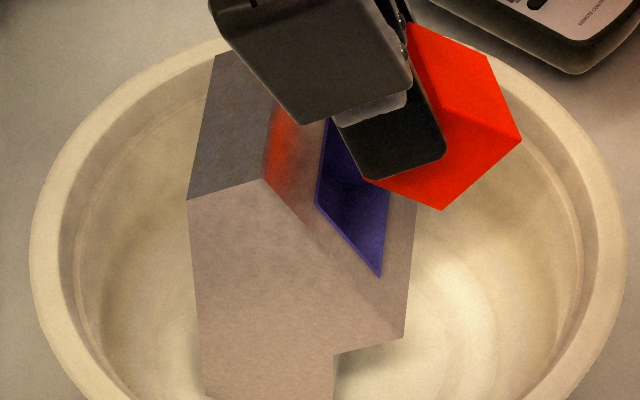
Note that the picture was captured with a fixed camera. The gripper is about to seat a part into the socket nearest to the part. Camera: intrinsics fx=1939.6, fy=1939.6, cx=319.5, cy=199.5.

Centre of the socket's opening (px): (354, 191)
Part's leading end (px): (386, 152)
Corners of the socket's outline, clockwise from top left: (330, 111), (388, 181), (377, 271), (316, 202)
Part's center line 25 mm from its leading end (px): (454, 91)
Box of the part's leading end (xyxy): [330, 92, 442, 211]
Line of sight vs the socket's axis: 64 degrees
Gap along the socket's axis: 13.2 mm
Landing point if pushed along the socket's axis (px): (342, 165)
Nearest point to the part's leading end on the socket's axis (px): (398, 178)

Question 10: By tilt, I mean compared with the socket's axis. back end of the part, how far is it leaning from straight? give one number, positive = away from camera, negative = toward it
-3°

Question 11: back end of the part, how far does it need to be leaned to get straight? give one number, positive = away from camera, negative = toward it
+3°

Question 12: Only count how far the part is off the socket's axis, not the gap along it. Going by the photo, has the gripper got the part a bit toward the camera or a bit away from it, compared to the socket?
A bit toward the camera, 2.4 mm.

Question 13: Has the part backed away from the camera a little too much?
No

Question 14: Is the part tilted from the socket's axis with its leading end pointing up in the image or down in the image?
Down

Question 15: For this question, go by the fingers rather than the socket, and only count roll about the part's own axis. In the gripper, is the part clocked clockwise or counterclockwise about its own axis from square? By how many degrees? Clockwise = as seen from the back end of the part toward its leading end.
Counterclockwise, 13 degrees

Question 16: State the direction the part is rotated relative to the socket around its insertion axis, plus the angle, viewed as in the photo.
counterclockwise, 15°

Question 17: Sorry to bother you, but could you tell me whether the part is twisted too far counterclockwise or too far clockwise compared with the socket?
Counterclockwise
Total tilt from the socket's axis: 23 degrees
